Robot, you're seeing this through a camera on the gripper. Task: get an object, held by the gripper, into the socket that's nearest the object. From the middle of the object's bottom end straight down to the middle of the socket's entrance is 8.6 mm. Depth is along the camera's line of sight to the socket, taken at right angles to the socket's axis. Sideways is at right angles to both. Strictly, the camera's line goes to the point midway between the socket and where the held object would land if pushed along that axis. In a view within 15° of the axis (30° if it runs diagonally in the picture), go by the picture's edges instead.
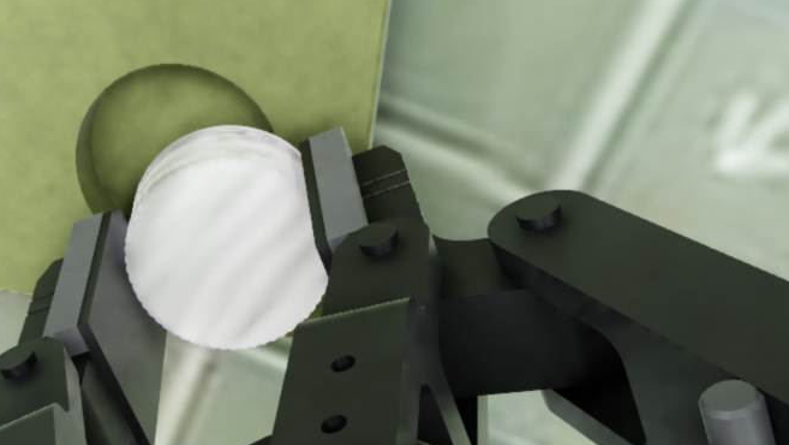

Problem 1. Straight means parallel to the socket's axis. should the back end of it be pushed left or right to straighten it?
left
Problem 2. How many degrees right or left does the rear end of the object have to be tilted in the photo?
8.3° left.
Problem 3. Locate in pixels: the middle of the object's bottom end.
(231, 218)
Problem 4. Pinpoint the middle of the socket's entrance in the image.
(177, 167)
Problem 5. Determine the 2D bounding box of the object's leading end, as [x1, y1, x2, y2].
[134, 125, 329, 306]
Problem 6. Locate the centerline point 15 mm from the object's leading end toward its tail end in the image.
(228, 256)
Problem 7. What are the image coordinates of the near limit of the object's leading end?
(279, 137)
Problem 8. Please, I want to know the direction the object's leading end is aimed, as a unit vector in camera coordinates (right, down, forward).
[0.05, -0.37, 0.93]
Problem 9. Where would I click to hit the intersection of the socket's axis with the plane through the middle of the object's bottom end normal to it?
(165, 184)
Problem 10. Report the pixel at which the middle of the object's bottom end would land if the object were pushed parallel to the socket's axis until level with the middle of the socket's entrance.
(240, 200)
